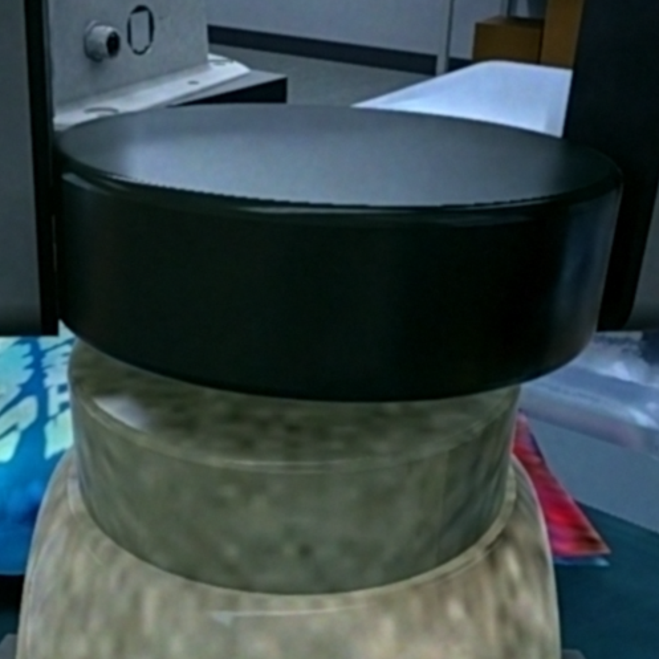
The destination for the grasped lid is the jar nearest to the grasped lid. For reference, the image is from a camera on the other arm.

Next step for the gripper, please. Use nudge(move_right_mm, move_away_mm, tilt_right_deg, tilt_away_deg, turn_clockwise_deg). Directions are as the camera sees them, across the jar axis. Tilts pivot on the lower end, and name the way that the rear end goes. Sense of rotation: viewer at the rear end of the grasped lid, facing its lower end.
nudge(-3.1, 3.6, -2, -5, 0)
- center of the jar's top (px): [293, 348]
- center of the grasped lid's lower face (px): [321, 303]
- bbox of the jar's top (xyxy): [65, 267, 524, 462]
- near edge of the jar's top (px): [287, 466]
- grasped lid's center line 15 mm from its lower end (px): [329, 169]
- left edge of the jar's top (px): [67, 343]
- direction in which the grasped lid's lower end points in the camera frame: [-0.04, 0.89, 0.46]
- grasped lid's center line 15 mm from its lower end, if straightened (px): [325, 172]
